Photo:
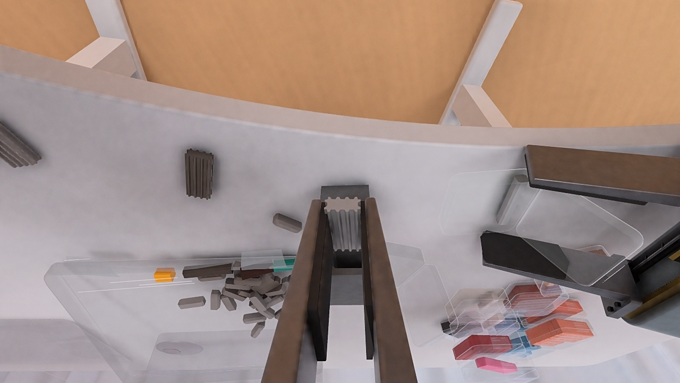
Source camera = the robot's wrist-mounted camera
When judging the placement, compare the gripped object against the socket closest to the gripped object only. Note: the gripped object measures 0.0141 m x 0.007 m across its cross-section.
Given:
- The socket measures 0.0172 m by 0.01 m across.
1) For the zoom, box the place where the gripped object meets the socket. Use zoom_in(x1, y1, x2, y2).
zoom_in(280, 160, 420, 300)
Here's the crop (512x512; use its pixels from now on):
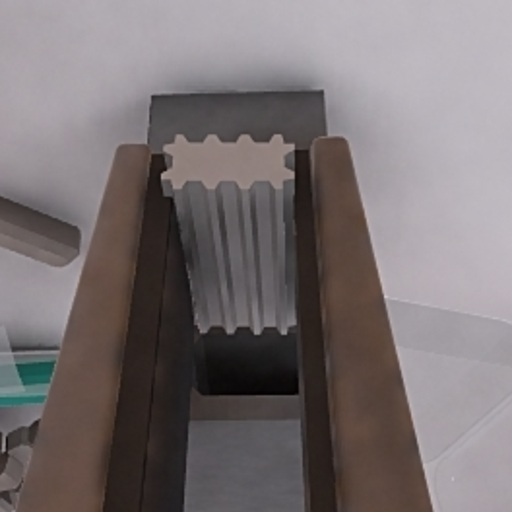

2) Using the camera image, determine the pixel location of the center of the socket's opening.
(250, 363)

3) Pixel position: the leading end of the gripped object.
(243, 309)

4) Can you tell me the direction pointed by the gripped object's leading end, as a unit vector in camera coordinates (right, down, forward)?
[0.06, 0.59, 0.81]

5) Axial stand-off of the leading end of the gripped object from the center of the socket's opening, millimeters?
14.2 mm

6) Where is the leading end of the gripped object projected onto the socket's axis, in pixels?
(247, 309)

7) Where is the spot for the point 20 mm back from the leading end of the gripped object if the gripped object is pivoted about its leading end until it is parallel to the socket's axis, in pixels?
(237, 218)

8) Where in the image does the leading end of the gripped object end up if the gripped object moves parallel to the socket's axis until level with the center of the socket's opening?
(247, 364)

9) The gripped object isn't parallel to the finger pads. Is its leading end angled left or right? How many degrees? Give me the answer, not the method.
0°

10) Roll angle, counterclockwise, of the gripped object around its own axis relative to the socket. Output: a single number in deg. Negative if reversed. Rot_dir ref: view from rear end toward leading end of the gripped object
-2

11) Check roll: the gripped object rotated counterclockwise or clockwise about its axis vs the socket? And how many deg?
2° clockwise

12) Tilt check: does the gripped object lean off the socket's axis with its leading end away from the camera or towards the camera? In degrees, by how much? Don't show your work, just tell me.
7° away

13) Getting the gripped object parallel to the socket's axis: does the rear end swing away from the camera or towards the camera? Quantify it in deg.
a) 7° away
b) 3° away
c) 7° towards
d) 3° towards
a

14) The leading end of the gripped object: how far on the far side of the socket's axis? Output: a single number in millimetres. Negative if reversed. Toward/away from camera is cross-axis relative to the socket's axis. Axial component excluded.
-0.1
